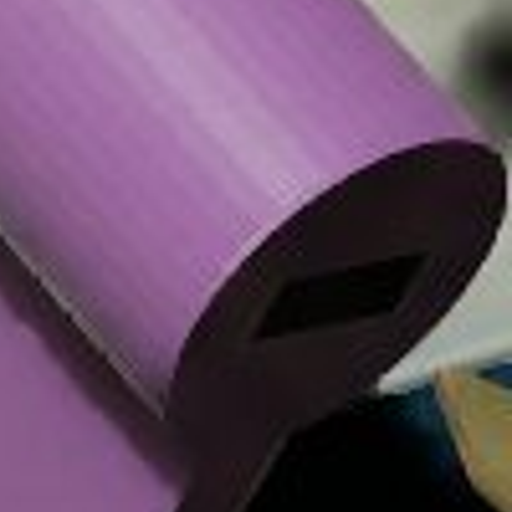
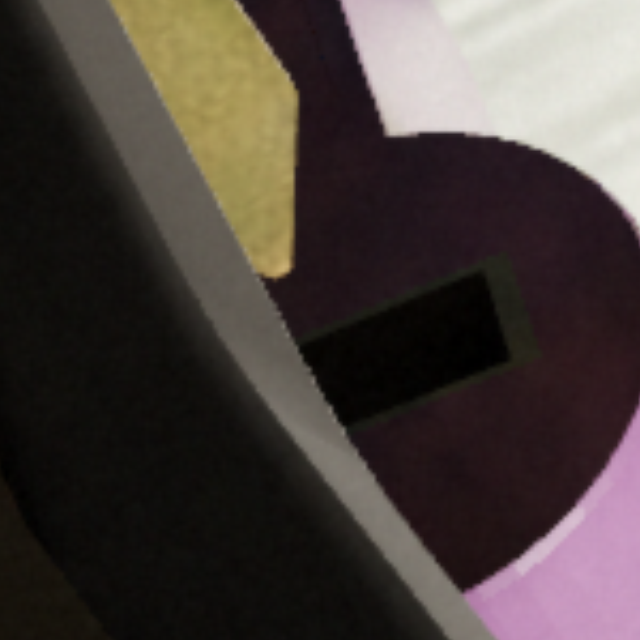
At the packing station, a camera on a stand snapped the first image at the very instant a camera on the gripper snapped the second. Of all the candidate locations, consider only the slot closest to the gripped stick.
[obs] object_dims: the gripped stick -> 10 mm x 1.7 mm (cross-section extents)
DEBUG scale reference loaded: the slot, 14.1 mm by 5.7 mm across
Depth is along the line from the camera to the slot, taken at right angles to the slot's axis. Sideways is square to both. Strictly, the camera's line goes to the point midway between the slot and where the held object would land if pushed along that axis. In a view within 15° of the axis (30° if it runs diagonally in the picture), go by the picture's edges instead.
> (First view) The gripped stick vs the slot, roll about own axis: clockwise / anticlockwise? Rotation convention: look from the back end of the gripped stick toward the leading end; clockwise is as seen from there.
Anticlockwise
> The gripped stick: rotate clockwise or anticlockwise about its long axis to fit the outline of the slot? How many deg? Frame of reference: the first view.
11° clockwise
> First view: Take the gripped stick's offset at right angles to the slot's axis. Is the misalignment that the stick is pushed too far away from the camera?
No
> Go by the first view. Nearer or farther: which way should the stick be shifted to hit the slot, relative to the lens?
Farther
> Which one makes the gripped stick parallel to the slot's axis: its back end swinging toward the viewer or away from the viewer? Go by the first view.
Away
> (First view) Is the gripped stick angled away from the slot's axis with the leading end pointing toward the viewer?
No
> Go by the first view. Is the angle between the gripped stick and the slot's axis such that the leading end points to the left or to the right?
Left
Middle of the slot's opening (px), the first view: (339, 296)
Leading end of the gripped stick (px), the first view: (440, 375)
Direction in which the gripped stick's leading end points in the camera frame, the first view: [-0.59, -0.59, 0.54]
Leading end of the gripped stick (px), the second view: (275, 260)
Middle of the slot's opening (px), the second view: (353, 373)
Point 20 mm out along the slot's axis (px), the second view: (166, 78)
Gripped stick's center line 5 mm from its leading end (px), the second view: (228, 196)
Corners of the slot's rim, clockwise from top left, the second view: (202, 385), (482, 269), (511, 359), (222, 477)
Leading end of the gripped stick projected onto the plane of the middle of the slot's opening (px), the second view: (367, 404)
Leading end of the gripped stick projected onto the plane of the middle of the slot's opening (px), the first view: (349, 274)
